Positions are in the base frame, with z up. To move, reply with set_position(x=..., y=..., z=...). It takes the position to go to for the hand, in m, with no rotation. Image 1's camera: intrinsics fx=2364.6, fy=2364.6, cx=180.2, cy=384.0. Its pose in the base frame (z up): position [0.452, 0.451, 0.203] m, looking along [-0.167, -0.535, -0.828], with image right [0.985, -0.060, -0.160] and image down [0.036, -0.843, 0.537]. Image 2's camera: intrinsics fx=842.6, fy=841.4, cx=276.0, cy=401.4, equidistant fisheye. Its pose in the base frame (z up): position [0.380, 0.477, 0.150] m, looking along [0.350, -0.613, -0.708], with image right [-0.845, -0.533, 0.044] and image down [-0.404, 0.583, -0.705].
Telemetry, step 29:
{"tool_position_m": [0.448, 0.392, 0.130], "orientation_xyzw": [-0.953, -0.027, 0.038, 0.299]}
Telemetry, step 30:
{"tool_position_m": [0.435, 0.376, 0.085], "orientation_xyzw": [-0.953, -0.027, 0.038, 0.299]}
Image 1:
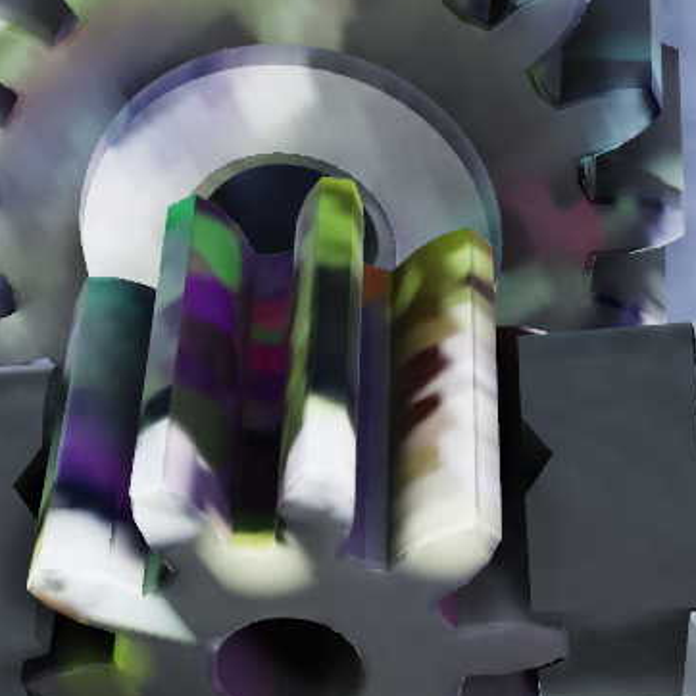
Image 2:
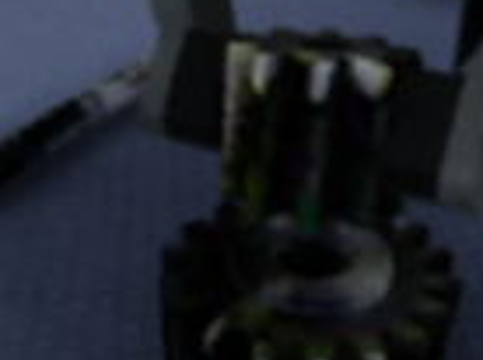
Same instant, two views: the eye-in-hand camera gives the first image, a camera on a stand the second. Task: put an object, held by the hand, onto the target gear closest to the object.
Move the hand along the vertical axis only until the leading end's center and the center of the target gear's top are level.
set_position(x=0.435, y=0.376, z=0.076)
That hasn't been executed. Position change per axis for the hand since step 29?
[-0.013, -0.016, -0.045]
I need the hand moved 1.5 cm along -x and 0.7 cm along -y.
set_position(x=0.420, y=0.369, z=0.085)
